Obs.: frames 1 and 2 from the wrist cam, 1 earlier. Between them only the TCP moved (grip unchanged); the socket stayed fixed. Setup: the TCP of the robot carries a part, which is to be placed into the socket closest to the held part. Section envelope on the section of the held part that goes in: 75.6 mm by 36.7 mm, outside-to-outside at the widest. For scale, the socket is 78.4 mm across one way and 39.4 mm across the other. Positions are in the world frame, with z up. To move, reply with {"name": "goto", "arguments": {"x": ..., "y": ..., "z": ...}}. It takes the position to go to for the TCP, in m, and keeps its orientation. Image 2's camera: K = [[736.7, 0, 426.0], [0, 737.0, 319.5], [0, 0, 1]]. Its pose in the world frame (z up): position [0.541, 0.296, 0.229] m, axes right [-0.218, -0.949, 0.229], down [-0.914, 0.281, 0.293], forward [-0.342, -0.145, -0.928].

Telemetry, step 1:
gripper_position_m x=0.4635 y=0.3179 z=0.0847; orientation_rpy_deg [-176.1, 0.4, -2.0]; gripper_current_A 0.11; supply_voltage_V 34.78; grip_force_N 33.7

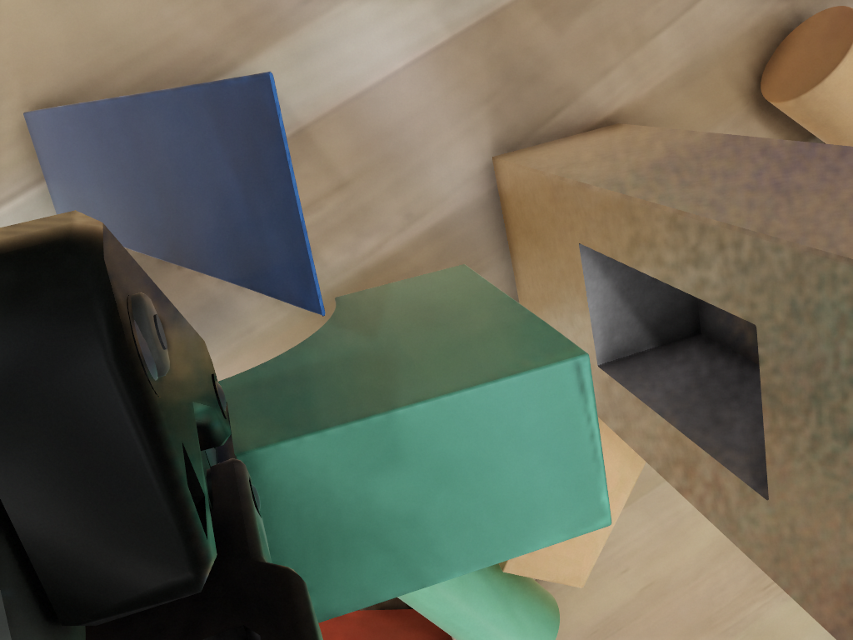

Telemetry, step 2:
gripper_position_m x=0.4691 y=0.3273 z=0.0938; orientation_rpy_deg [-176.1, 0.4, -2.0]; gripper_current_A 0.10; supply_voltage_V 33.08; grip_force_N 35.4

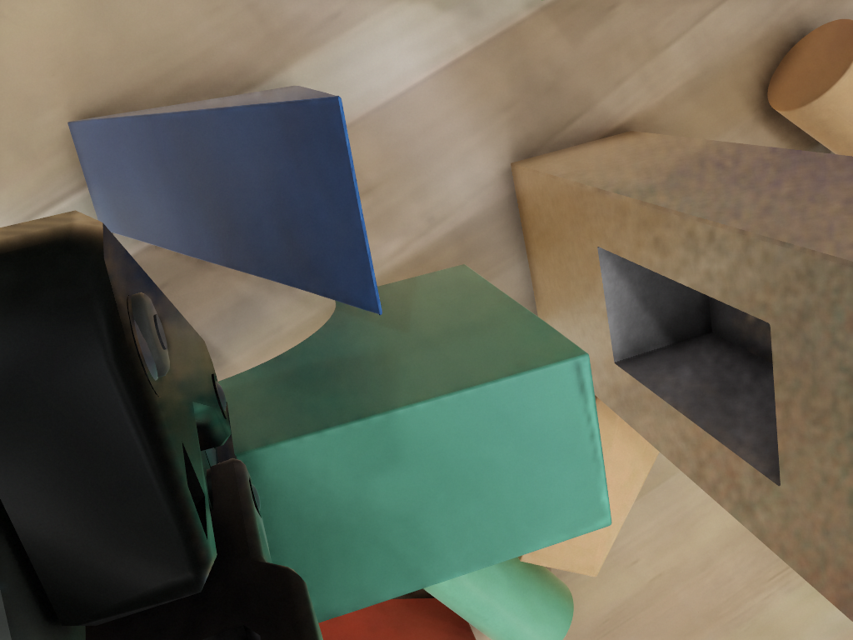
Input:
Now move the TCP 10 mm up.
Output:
{"name": "goto", "arguments": {"x": 0.4691, "y": 0.3273, "z": 0.1038}}
